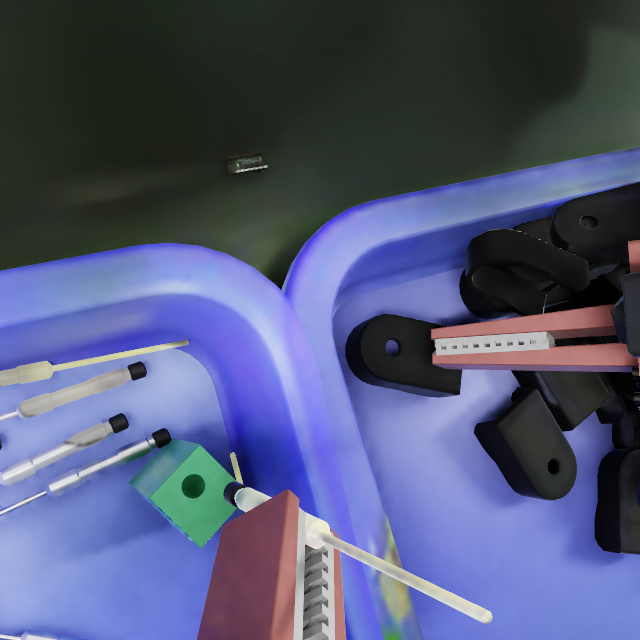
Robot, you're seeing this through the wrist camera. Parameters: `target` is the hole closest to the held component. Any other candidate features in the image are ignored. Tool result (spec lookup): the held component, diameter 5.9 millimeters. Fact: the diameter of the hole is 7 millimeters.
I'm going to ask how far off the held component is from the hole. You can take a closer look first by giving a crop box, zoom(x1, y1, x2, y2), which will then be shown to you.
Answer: zoom(160, 420, 270, 530)
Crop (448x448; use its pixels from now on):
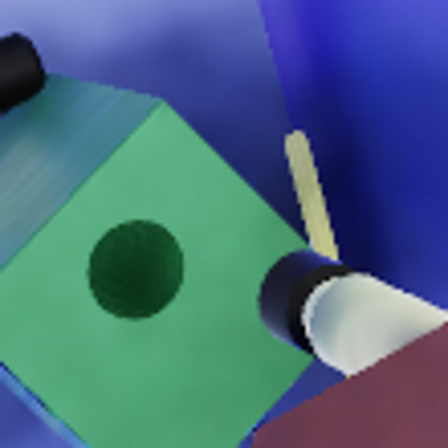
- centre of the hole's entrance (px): (136, 269)
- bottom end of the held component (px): (295, 293)
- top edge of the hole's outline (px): (137, 219)
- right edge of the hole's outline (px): (184, 267)
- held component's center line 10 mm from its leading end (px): (366, 328)
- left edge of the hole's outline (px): (86, 272)
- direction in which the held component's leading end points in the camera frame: [-0.54, 0.00, 0.84]

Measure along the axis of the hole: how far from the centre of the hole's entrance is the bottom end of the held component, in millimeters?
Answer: Unclear when looking along the axis: roughly 15 to 37 mm. A look from the side would help.
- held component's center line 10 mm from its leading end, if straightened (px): (339, 312)
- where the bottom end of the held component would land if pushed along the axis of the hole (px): (199, 253)
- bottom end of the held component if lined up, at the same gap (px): (224, 313)

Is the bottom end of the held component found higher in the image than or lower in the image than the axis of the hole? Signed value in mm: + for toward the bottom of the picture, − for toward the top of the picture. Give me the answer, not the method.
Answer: -1.0

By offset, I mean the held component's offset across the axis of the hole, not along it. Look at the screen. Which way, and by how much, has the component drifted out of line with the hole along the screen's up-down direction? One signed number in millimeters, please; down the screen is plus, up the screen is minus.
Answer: -1.0 mm

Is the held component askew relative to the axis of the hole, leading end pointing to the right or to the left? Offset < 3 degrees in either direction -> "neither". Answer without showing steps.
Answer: left

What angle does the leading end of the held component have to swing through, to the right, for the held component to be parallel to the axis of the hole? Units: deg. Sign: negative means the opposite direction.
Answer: 10

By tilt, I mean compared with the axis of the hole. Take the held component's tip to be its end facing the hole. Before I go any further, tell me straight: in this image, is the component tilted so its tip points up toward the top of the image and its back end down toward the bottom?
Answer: Yes

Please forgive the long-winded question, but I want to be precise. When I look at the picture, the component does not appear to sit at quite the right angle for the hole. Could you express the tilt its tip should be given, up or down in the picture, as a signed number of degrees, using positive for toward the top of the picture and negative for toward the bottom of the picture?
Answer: -6°
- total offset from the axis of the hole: 4.7 mm
